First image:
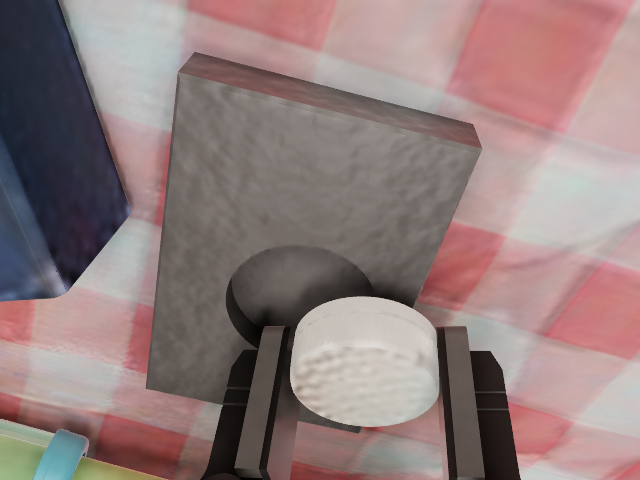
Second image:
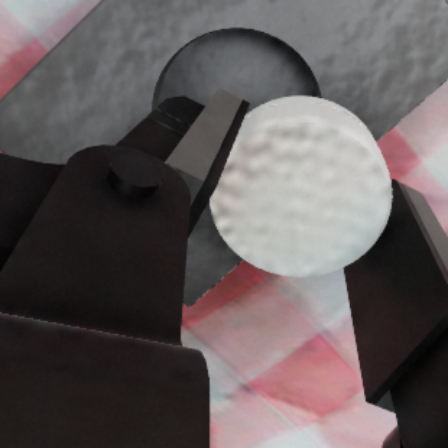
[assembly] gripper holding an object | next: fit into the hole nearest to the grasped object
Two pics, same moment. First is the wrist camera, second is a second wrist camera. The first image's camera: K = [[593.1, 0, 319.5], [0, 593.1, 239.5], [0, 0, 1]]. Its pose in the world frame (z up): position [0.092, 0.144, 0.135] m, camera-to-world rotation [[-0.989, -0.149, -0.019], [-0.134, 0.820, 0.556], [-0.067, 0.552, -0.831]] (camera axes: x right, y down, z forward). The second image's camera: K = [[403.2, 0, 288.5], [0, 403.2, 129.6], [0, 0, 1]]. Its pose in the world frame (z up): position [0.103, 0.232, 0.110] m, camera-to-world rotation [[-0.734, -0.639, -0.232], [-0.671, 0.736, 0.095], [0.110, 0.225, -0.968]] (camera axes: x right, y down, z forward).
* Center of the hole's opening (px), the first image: [301, 307]
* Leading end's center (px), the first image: [366, 343]
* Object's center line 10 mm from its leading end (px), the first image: [364, 377]
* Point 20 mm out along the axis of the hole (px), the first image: [293, 362]
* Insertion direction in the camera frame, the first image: [0.07, -0.55, 0.83]
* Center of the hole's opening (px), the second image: [239, 115]
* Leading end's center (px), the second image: [299, 173]
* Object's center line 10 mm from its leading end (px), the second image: [300, 196]
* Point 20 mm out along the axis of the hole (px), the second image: [238, 135]
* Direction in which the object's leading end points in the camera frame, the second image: [0.01, -0.34, 0.94]
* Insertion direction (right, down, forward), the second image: [-0.11, -0.23, 0.97]
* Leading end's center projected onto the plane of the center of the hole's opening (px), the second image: [294, 159]
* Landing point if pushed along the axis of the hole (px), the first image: [366, 316]

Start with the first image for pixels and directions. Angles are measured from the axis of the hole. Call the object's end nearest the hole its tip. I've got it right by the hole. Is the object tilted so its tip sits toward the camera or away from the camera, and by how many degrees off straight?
Tip toward the camera, 10°

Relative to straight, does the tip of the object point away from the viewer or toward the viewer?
toward

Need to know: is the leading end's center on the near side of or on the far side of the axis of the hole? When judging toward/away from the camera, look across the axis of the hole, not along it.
Far side

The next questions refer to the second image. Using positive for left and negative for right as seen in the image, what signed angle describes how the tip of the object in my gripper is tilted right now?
-7°

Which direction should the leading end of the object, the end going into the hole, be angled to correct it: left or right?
left
